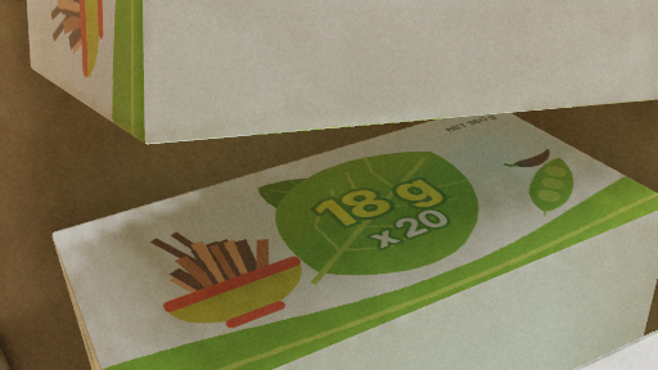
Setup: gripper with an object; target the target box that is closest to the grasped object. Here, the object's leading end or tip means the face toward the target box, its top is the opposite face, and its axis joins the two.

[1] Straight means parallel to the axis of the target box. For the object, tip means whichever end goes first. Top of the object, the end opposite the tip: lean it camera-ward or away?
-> Camera-ward
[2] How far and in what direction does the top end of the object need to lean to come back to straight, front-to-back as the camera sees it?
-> 14.4° toward the camera
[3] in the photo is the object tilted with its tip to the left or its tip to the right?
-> left
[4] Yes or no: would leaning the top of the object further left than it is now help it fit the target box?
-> yes
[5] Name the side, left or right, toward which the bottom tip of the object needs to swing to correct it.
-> right
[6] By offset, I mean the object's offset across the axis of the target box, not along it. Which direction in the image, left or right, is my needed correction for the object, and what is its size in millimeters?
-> Left, 5.0 mm
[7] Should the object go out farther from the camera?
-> No
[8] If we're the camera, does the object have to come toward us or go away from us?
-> toward us
